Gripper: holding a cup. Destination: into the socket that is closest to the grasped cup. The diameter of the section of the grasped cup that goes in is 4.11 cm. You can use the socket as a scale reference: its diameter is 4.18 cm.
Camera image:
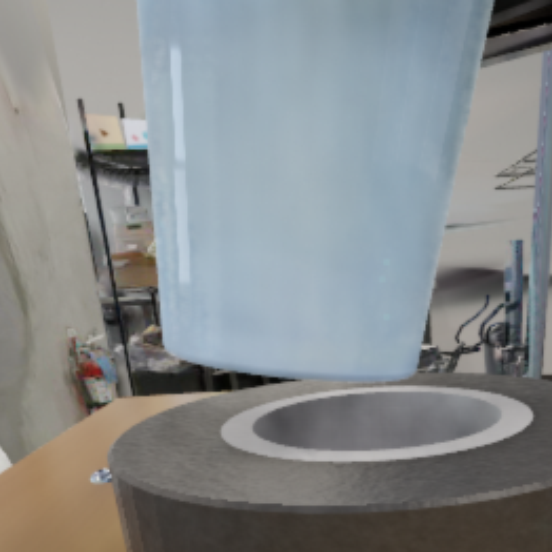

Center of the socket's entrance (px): (377, 416)
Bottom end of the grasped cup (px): (293, 361)
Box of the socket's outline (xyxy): [252, 391, 500, 450]
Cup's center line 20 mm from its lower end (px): (302, 222)
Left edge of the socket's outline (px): (252, 424)
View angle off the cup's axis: 82.9°
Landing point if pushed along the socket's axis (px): (300, 430)
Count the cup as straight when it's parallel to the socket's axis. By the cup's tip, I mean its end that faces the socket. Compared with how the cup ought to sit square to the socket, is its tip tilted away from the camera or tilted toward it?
Toward it
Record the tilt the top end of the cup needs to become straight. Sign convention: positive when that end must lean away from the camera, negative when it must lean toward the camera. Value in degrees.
-1.7°
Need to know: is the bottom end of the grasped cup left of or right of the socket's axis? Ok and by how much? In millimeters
13 mm left
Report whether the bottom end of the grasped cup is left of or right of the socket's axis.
Left
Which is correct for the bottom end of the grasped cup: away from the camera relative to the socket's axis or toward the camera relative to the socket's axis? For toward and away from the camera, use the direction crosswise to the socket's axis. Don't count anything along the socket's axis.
Toward
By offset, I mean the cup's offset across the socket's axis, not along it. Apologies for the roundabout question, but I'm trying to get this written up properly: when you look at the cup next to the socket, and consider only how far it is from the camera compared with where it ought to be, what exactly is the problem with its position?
It's too close to the camera
